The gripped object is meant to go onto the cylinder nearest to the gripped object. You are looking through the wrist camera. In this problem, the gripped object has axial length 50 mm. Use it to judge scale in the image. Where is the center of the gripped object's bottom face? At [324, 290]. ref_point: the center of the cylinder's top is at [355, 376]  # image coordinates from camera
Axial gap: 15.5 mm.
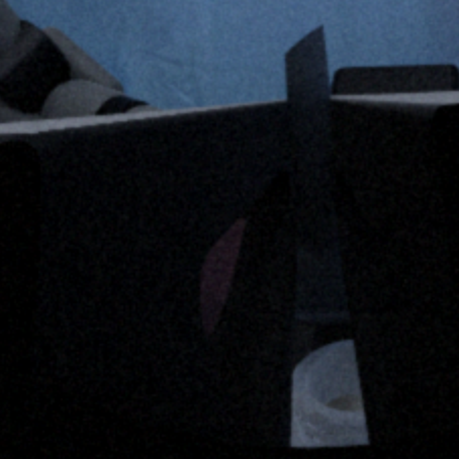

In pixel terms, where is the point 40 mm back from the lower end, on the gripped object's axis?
[307, 83]
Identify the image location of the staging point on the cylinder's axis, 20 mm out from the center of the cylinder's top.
[348, 294]
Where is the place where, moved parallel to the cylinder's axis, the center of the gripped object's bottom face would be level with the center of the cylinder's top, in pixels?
[331, 350]
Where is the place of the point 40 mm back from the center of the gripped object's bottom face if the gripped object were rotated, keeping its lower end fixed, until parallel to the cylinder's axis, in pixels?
[305, 84]
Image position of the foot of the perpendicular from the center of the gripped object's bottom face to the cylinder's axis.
[350, 314]
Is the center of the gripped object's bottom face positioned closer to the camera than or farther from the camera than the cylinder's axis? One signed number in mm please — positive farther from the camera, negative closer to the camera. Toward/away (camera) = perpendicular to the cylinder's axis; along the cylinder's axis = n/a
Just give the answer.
+8.4
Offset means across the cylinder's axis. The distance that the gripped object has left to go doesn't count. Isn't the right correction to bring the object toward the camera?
Yes
